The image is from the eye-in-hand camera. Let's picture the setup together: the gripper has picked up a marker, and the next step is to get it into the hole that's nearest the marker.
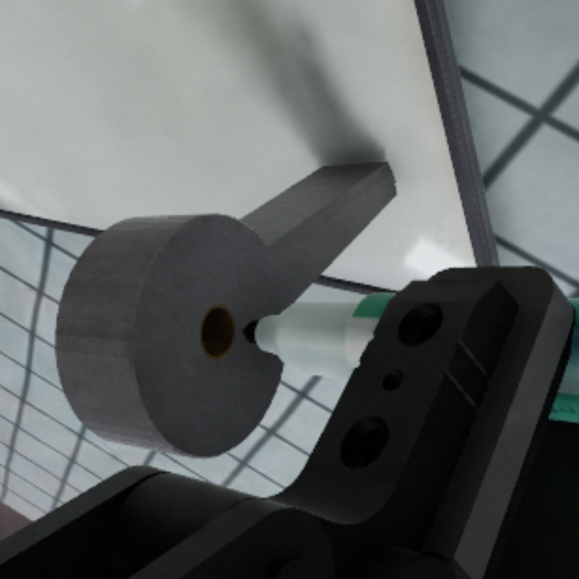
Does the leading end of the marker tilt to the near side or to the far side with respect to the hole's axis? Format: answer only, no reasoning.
far side
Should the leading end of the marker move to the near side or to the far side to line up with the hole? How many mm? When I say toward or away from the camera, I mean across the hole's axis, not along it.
near side, 6 mm
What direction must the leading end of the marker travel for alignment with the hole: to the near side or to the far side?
near side
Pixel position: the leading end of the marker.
(244, 331)
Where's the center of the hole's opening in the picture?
(217, 331)
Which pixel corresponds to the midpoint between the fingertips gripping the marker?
(524, 380)
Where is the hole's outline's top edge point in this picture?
(219, 307)
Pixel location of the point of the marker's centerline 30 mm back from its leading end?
(357, 341)
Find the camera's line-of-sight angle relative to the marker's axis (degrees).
38 degrees
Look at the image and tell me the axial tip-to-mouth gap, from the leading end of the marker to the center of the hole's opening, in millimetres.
2 mm
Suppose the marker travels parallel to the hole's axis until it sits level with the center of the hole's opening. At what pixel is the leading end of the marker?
(237, 331)
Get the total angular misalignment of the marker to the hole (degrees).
11 degrees
